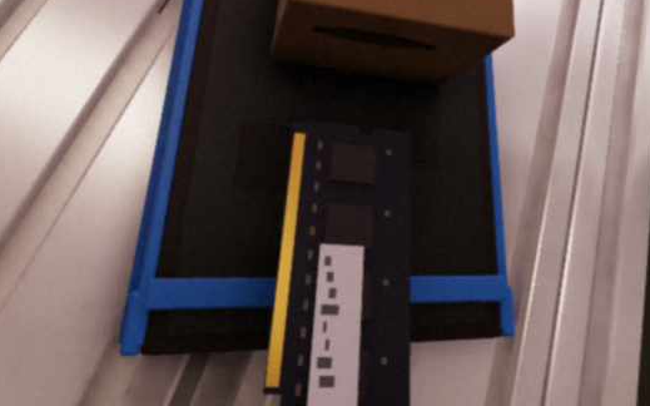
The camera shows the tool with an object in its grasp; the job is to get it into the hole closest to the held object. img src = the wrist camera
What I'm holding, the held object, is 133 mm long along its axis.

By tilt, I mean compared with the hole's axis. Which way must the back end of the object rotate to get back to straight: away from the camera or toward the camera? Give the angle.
Away from the camera, 6°
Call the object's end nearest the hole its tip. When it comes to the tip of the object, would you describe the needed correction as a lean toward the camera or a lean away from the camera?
Toward
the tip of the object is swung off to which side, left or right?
left
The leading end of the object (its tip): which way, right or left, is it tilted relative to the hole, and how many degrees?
Left, 2°
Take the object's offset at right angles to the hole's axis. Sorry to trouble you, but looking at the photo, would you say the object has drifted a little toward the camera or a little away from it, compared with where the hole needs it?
toward
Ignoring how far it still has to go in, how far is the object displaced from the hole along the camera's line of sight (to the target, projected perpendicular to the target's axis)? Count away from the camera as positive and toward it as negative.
-1.7 mm
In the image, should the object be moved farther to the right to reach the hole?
Yes
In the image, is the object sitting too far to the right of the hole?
No
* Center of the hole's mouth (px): (376,38)
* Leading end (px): (353,126)
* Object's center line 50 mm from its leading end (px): (340,362)
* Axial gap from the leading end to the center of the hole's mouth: 25.2 mm
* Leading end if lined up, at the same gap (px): (369,129)
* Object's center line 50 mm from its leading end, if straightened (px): (333,359)
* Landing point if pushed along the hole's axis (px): (361,35)
